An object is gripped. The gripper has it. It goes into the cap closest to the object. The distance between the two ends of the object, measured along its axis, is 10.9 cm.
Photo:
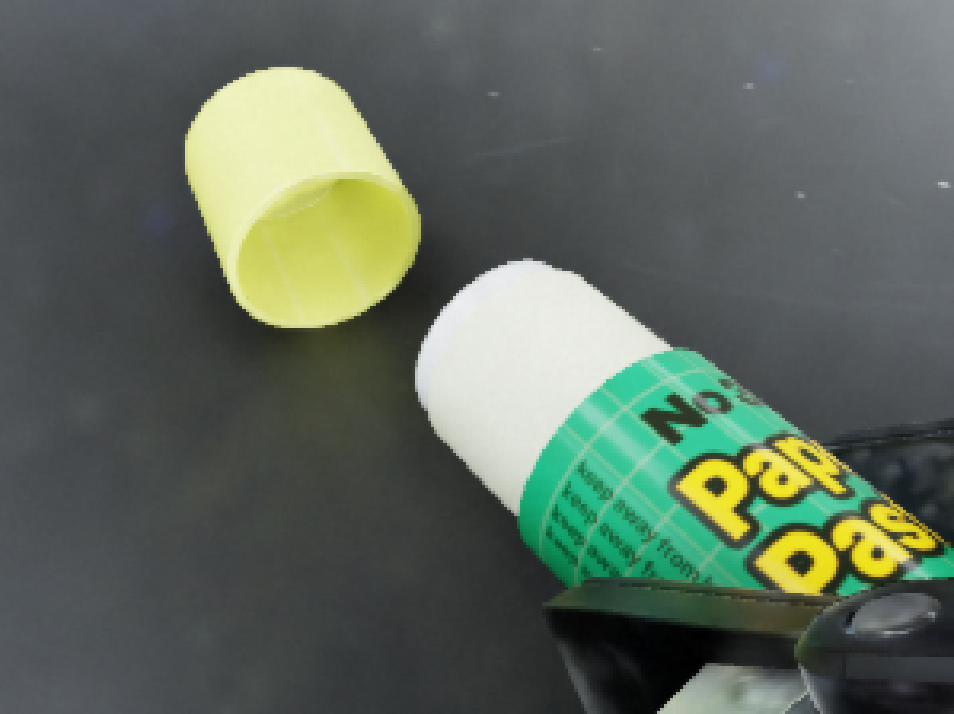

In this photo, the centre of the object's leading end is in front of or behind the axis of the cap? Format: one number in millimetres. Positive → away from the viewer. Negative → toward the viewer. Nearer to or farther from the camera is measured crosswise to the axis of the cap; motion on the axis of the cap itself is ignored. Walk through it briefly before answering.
Leading end at [491, 340], cap at [327, 254]
Gap along the axis ≈ 30.9 mm
Pushed straight in, it lands at [406, 199]
Its miss has a component of 10.0 px toward the viewer
Scale that way ≈ 4.86 px/mm
Offset = 10.0 / 4.86 = 2.1 mm
Answer: -2.1
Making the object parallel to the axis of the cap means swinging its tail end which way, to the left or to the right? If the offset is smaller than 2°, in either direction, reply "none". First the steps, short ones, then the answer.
Leading end at [491, 340]
30 mm back along its center line: [651, 484]
If it were straight, that would be at [600, 521]
The difference has a component of 62.6 px to the right
At about 8.86 px/mm, that's 62.6 / 8.86 = 7.1 mm
Its tail end leans asin(7.1 / 30) = 14° that way, so its leading end points to the left
Answer: left
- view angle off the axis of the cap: 44°
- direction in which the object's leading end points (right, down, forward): [-0.56, -0.55, 0.62]
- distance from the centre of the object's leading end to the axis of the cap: 14.4 mm
